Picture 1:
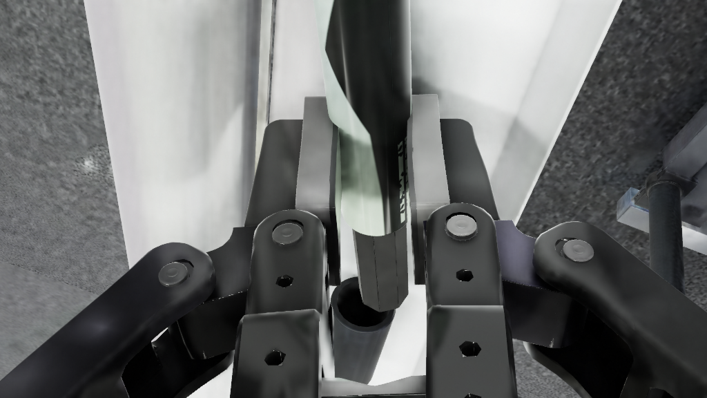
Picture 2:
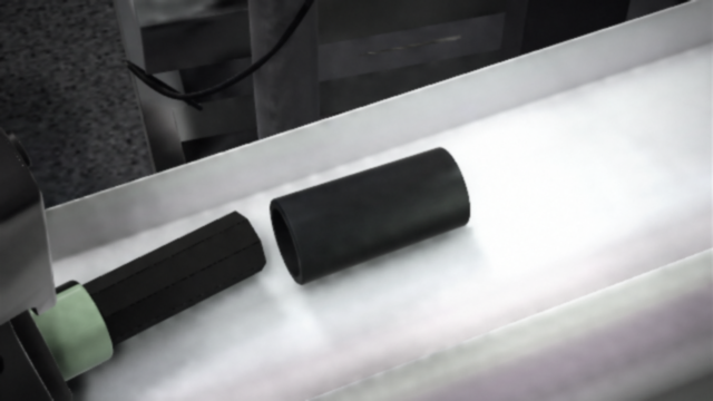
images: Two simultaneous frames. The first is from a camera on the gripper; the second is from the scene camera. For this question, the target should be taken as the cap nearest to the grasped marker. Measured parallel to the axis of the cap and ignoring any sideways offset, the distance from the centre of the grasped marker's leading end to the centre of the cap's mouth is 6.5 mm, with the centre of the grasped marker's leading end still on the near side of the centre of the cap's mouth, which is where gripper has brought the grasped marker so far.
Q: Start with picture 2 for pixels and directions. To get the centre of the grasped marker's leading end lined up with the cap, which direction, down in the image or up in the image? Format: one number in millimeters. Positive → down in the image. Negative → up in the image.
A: 2.9
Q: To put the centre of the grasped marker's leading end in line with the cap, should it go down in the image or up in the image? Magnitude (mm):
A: 2.9 mm down
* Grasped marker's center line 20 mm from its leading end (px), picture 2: (165, 282)
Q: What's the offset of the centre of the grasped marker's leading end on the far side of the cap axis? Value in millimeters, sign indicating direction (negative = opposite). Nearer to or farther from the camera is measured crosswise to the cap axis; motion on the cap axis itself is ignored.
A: 3.8
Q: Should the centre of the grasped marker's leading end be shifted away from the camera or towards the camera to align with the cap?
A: Towards
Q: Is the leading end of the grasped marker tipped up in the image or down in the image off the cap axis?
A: Up
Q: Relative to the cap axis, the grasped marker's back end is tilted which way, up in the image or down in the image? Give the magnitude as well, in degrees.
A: 7 degrees down
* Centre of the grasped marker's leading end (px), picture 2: (248, 240)
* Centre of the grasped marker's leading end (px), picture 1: (383, 290)
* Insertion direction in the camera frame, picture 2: [0.92, -0.31, 0.25]
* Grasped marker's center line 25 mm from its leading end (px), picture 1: (379, 237)
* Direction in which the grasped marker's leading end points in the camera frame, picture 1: [0.07, 0.64, 0.77]
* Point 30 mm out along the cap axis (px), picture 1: (380, 240)
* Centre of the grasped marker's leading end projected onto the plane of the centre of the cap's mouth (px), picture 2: (277, 230)
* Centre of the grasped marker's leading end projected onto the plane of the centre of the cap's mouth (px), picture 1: (380, 303)
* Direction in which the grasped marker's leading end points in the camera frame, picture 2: [0.82, -0.41, 0.40]
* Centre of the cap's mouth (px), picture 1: (363, 303)
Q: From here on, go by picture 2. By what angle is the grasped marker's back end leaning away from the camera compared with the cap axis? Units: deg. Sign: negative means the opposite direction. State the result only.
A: -9
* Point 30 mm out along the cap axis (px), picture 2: (147, 289)
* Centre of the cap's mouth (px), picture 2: (285, 242)
